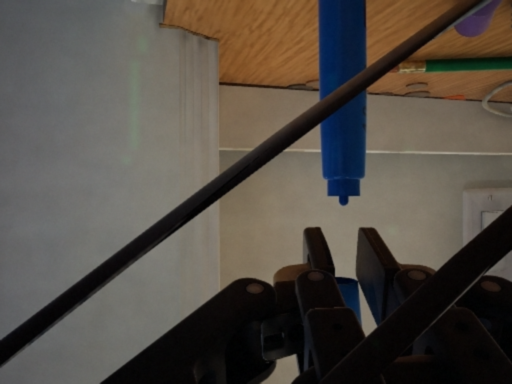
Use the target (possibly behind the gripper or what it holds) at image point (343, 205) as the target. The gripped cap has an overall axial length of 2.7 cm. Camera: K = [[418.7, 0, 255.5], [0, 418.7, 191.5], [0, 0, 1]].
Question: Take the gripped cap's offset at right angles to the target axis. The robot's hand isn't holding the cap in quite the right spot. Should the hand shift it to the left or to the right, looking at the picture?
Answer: It should shift it to the right.

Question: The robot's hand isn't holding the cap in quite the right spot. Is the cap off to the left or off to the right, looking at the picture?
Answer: It's off to the left.
